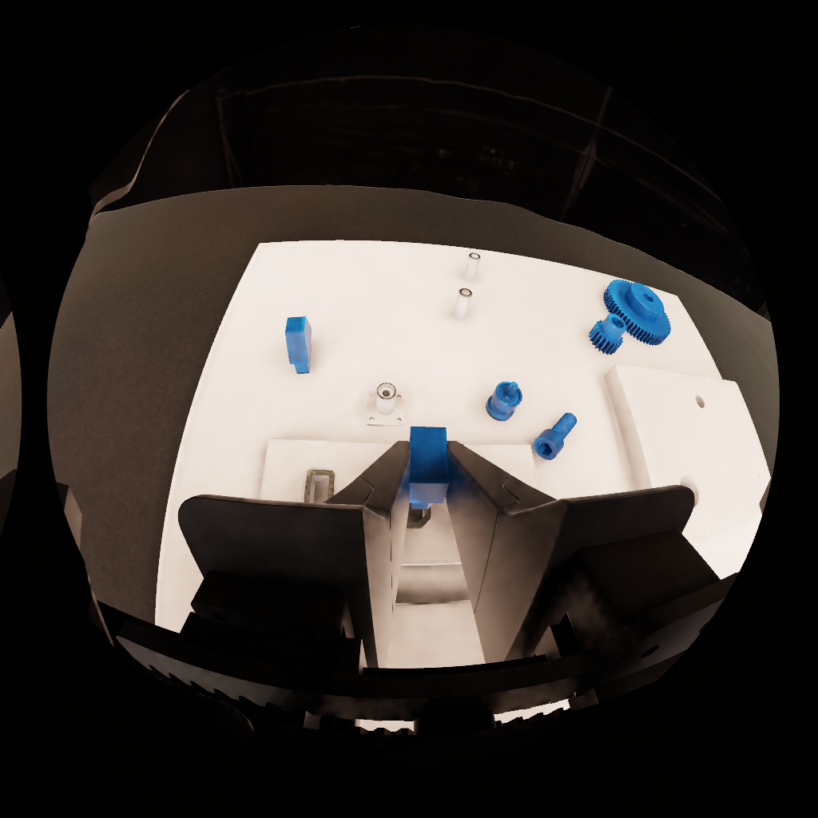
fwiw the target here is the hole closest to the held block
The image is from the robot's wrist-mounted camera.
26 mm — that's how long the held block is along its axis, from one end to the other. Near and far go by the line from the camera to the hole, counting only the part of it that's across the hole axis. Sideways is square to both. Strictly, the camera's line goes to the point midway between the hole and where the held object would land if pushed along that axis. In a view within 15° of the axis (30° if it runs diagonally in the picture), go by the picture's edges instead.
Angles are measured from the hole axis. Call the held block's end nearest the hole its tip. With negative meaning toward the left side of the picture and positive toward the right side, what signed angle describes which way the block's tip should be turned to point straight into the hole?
-7.6°
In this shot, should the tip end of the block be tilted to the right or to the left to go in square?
It should be tilted to the left.
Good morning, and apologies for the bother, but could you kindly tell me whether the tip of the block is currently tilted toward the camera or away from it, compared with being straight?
Toward
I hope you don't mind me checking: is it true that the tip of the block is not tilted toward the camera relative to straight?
No
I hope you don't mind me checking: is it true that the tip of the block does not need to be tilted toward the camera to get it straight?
Yes
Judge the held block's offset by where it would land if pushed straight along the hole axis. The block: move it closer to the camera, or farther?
Closer
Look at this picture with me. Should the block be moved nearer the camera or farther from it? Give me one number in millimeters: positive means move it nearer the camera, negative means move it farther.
+4.2 mm
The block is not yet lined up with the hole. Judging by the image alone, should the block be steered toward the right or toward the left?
Toward the left
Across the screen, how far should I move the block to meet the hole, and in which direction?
1.9 mm to the left
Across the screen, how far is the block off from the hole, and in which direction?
1.9 mm to the right
